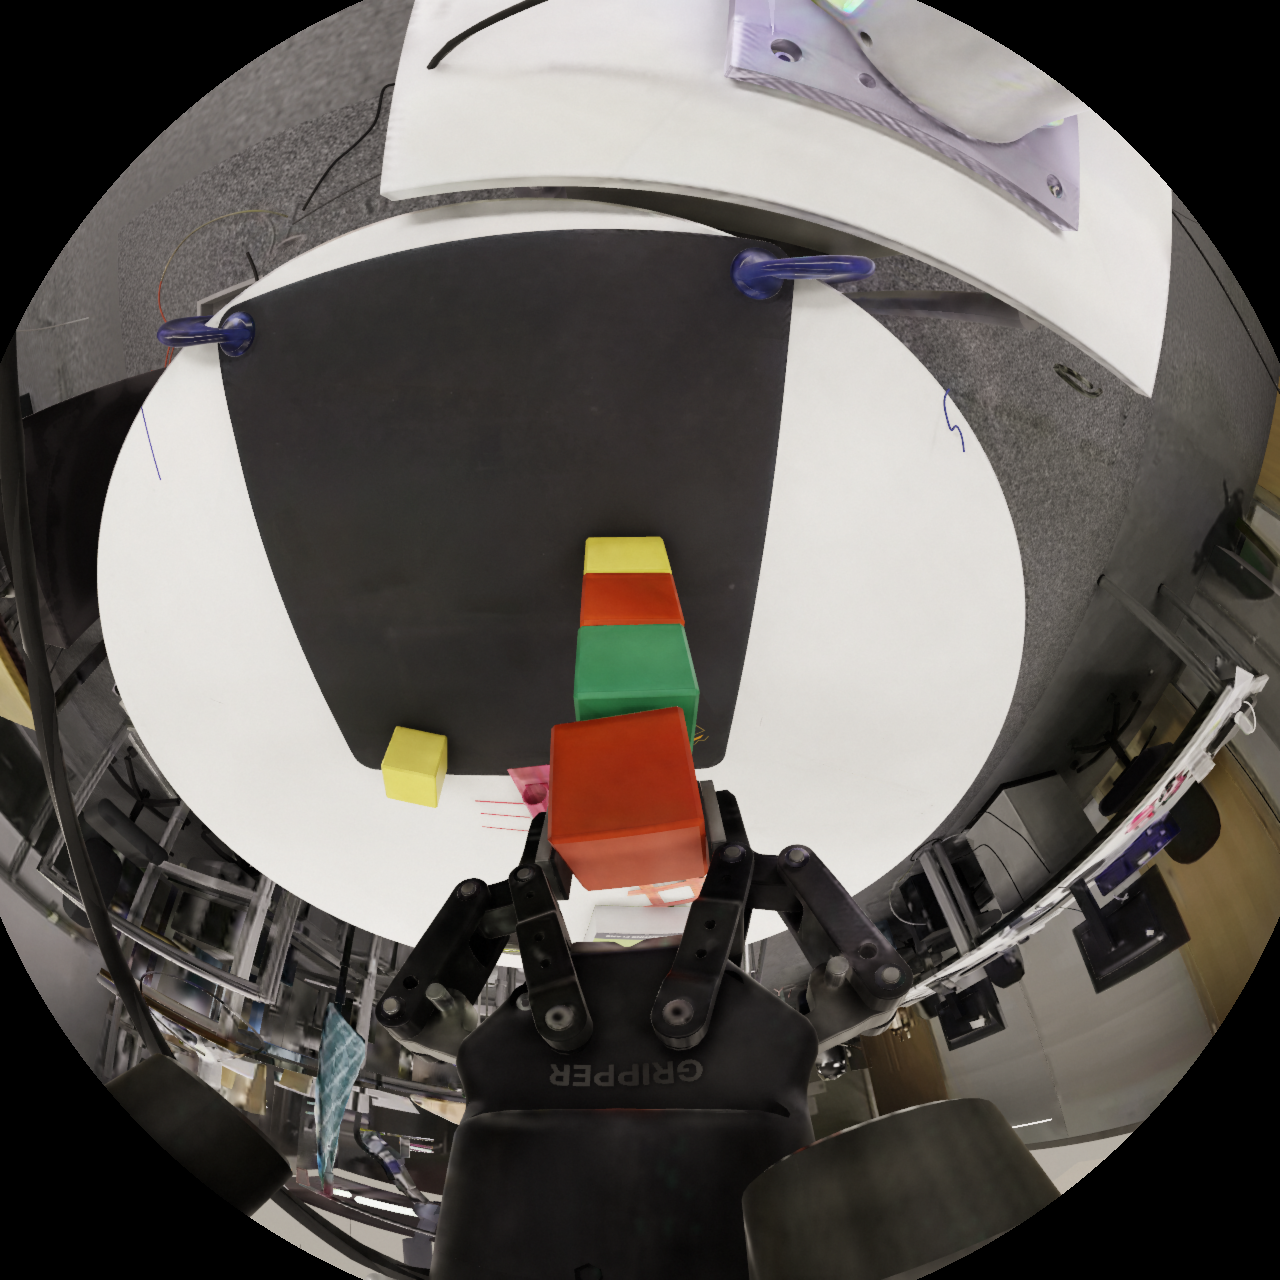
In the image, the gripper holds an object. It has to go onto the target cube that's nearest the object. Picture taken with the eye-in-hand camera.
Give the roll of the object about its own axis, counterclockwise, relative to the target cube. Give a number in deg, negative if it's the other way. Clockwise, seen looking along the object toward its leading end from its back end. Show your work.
Across its leading end, its midline runs from (568, 759) to (686, 741)
Matched to the target cube, that would run from (566, 753) to (686, 747)
So it's rolled about 10° counterclockwise
Final answer: +10
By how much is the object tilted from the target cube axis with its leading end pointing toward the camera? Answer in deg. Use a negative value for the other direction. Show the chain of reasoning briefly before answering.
Leading end at (626, 751)
30 mm back along its center line: (631, 815)
If it were straight, that would be at (630, 812)
The difference has a component of 3.7 px away from the camera
At about 1.46 px/mm, that's 3.7 / 1.46 = 2.5 mm
Its back end leans asin(2.5 / 30) = 5° that way, so its leading end points toward the camera
Final answer: +5
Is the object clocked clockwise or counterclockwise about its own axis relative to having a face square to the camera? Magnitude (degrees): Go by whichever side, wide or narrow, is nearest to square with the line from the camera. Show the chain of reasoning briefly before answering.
Across its leading end, its midline runs from (568, 759) to (686, 741)
Square to the camera, that would run from (566, 754) to (686, 746)
So it's rolled about 7° counterclockwise
Final answer: counterclockwise, 7 degrees
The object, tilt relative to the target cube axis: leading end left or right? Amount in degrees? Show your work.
Leading end at (626, 751)
30 mm back along its center line: (631, 815)
If it were straight, that would be at (630, 812)
The difference has a component of 0.6 px right
At about 2.72 px/mm, that's 0.6 / 2.72 = 0.2 mm
Its back end leans asin(0.2 / 30) = 0° that way
Final answer: 0 degrees
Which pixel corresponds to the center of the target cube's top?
(637, 737)
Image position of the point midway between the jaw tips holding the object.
(633, 801)
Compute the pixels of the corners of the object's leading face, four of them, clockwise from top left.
(551, 722), (680, 702), (690, 773), (582, 789)
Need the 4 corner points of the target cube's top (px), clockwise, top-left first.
(575, 697), (699, 692), (689, 770), (583, 775)
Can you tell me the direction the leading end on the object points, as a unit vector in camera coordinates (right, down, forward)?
[-0.08, -0.65, 0.75]
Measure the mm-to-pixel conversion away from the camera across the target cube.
1.6
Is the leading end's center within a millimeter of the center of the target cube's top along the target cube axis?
no
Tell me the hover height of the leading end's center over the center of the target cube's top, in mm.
7.3 mm
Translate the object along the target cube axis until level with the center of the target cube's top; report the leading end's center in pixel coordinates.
(625, 738)
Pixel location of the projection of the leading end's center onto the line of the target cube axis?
(638, 751)
